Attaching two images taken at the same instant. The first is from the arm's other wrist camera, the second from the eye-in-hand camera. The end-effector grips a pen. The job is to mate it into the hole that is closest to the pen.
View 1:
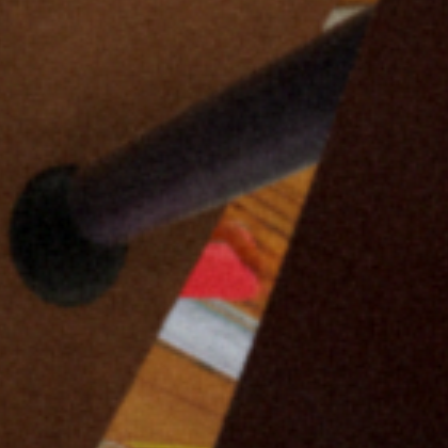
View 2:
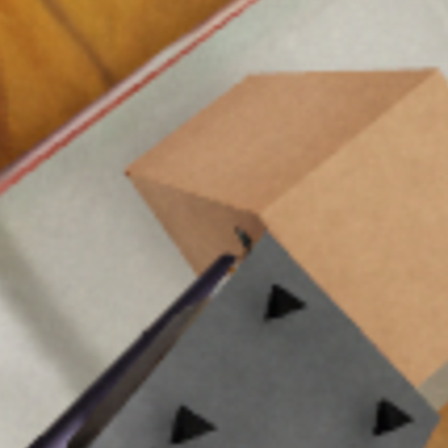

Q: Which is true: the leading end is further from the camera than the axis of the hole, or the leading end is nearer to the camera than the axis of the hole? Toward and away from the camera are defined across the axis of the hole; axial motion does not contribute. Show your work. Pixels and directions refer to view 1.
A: View 1: leading end at x=101, y=203, hole at x=70, y=234
View 2: leading end at x=239, y=262, hole at x=254, y=251
Let g be the gap along the axis, d the offset away from view 1's camera, and s the offset downward in view 1
s ≈ -1.5 mm
In view 1 it looks 2.6 mm out along the axis: 0.56 g + 0.83 d + 0.01 s = 2.6
In view 2 it looks 3.3 mm out along the axis: 0.98 g + 0.1 d - 0.17 s = 3.3
Solving: g = 3.0 mm, d = 1.1 mm
Answer: Further
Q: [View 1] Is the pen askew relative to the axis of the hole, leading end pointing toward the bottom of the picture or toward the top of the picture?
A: Down
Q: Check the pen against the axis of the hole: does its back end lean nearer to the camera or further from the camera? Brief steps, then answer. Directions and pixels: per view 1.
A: If it were straight, the pen would be seen about 35° from end-on
It's seen about 29° from end-on
Its back end leans 35 - 29 = 6° nearer to the camera, so its leading end points further from the camera
Answer: Nearer
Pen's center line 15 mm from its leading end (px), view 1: x=201, y=155
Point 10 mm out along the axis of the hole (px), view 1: x=149, y=211
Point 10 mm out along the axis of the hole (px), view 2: x=209, y=287
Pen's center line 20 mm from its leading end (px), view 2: x=158, y=346
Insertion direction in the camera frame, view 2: [0.80, -0.60, 0.04]
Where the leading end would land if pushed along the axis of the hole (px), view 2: x=252, y=252
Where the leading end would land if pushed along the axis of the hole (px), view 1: x=78, y=210
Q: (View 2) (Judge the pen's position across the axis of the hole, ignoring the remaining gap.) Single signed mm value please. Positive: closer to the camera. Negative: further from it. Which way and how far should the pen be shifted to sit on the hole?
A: 1.9
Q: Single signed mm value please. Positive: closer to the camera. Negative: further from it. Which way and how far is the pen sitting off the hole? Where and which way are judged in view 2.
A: -1.9
